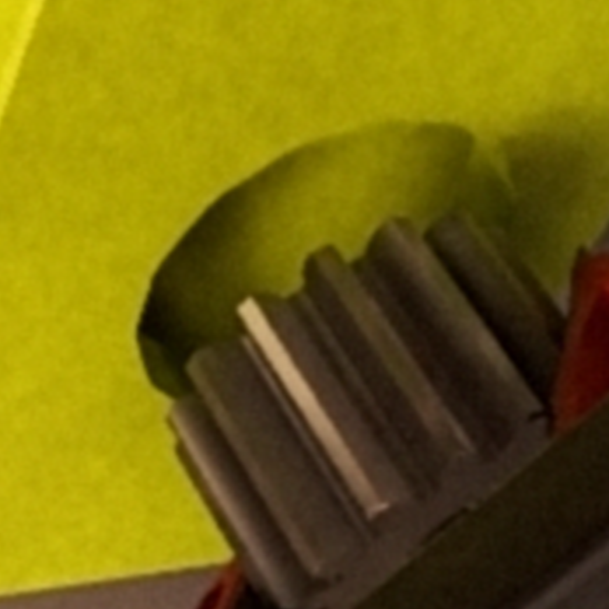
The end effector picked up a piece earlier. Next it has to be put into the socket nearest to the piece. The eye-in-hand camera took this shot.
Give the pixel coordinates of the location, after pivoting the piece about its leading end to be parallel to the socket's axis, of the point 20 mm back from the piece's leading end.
(424, 488)

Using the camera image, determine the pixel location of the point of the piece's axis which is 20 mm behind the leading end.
(437, 491)

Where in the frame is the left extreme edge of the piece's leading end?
(176, 452)

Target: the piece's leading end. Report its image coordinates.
(340, 345)

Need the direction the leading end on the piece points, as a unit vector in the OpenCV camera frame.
[-0.52, -0.77, 0.37]

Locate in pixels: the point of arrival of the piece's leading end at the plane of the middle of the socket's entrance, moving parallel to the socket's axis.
(308, 289)

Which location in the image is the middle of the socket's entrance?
(332, 279)

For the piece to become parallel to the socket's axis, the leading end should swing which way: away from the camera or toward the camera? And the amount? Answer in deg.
away, 7 deg

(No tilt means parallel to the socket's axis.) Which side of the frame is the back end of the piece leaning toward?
Right

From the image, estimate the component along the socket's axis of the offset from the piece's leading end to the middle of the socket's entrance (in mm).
8.4 mm

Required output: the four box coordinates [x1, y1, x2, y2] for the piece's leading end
[166, 208, 505, 466]
